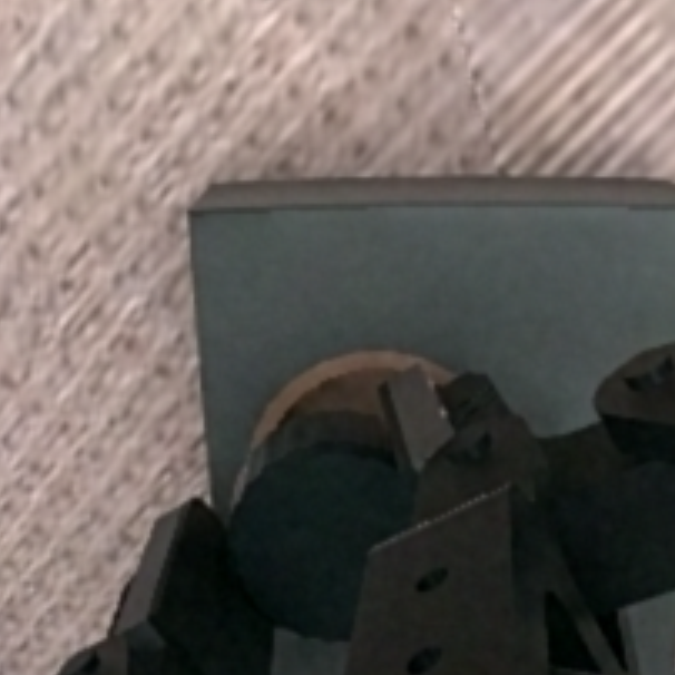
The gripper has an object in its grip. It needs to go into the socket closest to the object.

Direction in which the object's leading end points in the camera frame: [0.00, -0.36, 0.93]
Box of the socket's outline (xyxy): [264, 368, 486, 571]
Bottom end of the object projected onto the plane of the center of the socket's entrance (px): (337, 476)
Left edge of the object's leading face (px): (233, 517)
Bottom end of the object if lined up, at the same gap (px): (380, 507)

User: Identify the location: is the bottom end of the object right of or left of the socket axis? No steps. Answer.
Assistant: Left
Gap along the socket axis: 12 mm
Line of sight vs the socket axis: 24°
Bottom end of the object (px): (338, 509)
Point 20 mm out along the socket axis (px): (383, 531)
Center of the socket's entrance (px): (376, 474)
